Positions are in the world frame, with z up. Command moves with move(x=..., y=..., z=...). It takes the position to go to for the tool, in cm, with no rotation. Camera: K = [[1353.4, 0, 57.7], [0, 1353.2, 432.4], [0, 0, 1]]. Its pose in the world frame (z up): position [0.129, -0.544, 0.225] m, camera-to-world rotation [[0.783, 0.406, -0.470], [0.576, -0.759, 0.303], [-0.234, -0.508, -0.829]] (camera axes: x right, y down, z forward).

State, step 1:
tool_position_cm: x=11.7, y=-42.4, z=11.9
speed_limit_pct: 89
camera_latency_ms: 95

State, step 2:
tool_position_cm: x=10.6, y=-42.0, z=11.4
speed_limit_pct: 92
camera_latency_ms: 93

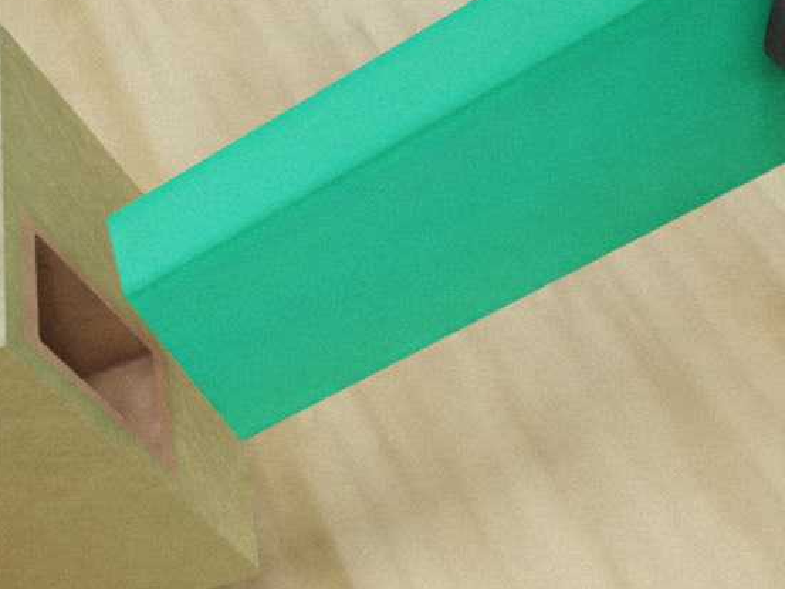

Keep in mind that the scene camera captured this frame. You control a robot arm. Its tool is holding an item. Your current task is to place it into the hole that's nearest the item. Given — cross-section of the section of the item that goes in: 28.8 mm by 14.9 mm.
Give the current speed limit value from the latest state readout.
92%
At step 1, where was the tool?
x=11.7, y=-42.4, z=11.9
